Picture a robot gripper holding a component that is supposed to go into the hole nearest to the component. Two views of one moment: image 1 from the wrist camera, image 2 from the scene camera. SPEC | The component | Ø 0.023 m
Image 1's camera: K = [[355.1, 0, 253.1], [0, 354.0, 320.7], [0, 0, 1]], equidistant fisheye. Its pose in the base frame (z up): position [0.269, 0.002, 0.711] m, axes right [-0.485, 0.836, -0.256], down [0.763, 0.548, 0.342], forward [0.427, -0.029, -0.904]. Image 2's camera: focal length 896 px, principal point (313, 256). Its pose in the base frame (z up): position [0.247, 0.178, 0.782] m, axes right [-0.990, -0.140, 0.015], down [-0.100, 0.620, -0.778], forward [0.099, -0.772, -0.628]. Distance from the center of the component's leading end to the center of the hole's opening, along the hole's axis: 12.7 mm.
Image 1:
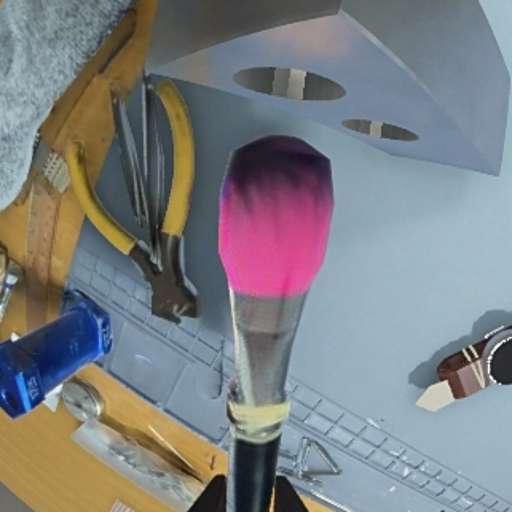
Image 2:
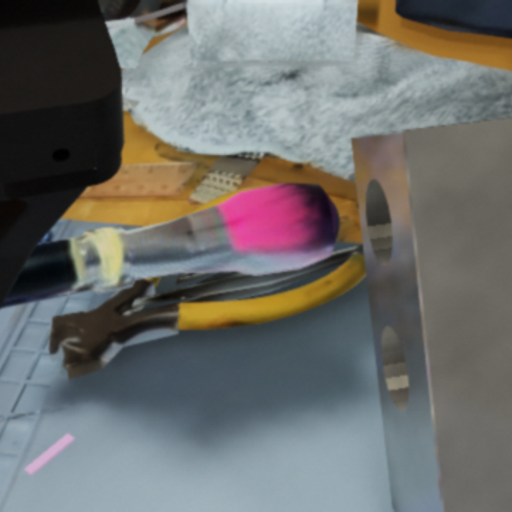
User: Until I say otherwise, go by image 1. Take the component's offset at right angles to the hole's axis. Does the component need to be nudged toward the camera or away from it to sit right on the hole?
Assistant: Away from it

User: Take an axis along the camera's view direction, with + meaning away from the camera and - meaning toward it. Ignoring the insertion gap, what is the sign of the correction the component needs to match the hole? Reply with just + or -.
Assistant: +

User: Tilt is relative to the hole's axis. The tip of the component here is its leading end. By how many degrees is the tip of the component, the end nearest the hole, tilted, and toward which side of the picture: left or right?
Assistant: 4° to the left

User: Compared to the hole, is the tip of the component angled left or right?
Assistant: Left.

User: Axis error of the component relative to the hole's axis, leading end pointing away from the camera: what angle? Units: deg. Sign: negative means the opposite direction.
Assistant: 1
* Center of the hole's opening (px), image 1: (289, 85)
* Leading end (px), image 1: (282, 137)
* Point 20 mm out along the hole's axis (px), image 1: (276, 173)
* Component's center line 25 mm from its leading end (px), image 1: (272, 257)
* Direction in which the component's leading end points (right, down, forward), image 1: [0.07, -0.92, -0.37]
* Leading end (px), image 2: (335, 217)
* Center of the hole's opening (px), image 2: (378, 222)
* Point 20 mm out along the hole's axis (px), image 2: (307, 232)
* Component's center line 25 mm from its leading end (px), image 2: (244, 234)
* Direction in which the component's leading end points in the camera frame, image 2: [0.95, -0.18, 0.25]
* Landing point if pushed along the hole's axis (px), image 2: (380, 211)
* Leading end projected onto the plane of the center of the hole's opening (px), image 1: (290, 79)
